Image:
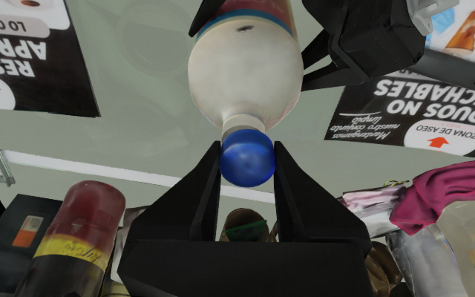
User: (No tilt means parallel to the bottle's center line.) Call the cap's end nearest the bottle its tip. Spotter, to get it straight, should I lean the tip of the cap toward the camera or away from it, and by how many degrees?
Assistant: Toward the camera, 8.1°
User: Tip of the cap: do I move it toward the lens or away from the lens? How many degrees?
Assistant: Toward the lens, 8.1°
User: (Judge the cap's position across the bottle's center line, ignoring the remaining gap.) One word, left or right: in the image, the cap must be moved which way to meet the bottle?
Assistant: left
